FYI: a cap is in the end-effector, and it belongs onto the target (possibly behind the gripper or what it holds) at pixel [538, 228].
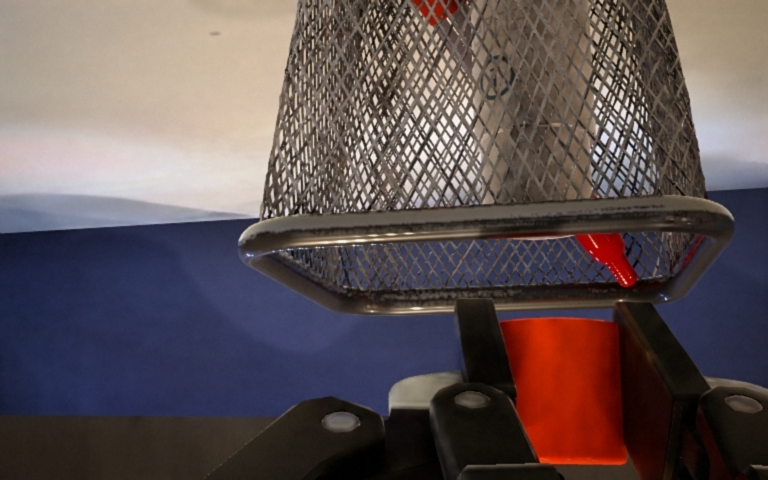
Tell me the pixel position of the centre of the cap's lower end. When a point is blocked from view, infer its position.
(548, 328)
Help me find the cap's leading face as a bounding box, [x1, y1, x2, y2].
[477, 317, 621, 337]
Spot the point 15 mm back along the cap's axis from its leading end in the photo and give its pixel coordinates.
(551, 407)
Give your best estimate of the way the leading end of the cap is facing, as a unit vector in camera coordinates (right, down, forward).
[0.01, -0.97, 0.24]
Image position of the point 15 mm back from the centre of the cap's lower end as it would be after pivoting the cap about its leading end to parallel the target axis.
(552, 407)
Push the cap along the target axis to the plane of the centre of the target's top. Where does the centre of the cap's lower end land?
(543, 209)
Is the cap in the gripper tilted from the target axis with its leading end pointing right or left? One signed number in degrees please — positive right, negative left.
0.6
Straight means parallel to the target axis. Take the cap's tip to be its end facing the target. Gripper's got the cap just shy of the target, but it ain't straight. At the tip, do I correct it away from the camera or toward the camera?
Toward
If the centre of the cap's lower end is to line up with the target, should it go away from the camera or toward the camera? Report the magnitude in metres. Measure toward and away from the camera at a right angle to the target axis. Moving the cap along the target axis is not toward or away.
0.0169 m away
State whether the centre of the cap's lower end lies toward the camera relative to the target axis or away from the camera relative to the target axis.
Toward
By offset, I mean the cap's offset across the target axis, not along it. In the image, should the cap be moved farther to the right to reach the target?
No
